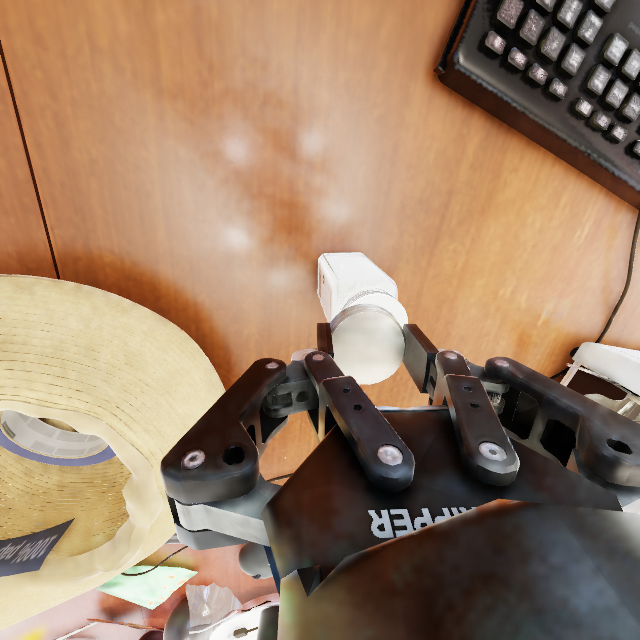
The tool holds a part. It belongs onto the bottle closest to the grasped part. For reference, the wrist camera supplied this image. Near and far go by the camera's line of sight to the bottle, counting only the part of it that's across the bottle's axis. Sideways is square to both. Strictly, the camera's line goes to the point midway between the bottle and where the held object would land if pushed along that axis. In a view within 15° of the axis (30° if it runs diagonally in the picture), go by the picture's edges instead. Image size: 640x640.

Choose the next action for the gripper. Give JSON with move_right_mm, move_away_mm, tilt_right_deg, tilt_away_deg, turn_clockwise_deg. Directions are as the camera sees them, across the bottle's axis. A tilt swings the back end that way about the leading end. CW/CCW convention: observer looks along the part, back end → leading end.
{"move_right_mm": 10.1, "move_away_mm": -0.3, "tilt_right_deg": -1, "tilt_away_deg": 12, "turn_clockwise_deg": 0}
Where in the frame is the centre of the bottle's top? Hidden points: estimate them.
[375, 328]
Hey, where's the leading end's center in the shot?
[363, 341]
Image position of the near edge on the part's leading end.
[343, 309]
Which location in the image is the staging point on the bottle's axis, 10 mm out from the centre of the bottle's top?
[380, 336]
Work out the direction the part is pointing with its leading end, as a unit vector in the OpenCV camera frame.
[-0.04, -0.25, 0.97]
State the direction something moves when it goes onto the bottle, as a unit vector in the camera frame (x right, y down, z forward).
[-0.13, -0.42, 0.90]
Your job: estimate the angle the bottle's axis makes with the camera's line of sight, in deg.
32
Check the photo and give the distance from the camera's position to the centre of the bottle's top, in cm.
18.1 cm
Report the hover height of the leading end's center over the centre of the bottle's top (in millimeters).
5.5
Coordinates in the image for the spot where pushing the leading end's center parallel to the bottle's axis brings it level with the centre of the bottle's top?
[360, 337]
